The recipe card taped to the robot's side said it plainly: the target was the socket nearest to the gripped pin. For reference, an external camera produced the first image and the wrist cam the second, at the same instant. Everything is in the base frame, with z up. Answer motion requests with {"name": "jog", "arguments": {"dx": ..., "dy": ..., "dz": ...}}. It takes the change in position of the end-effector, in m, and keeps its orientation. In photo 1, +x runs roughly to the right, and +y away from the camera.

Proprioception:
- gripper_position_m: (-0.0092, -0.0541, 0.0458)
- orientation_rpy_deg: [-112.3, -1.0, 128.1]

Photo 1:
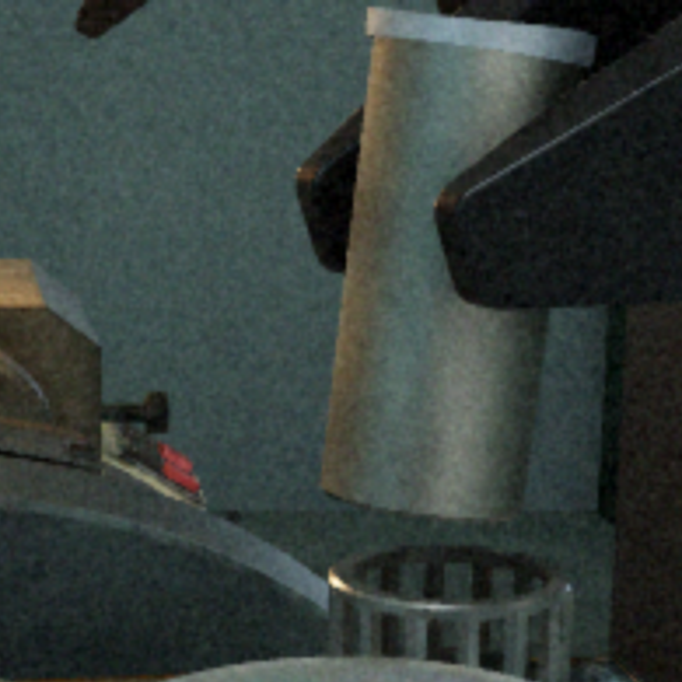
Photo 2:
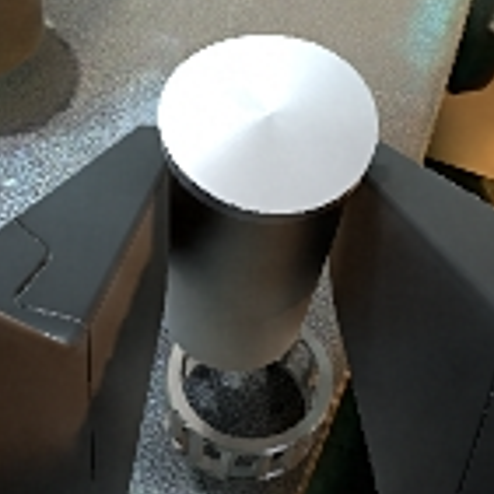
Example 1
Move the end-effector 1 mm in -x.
{"name": "jog", "arguments": {"dx": -0.0010, "dy": 0.0000, "dz": 0.0000}}
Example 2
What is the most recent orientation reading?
[-112.3, -1.0, 128.1]
